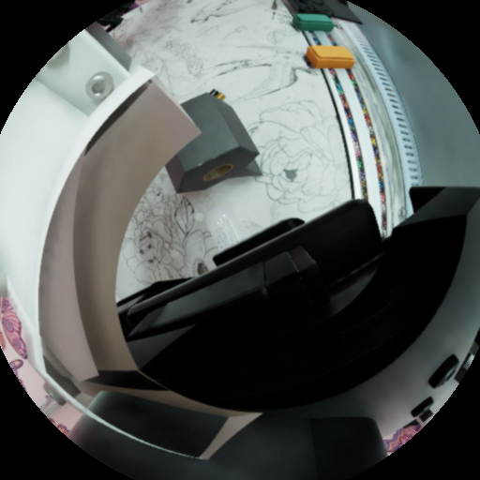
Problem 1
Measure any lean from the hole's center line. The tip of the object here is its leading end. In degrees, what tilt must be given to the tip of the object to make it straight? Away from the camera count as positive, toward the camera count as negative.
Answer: -4°
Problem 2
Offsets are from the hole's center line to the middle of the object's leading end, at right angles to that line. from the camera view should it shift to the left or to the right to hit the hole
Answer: to the right
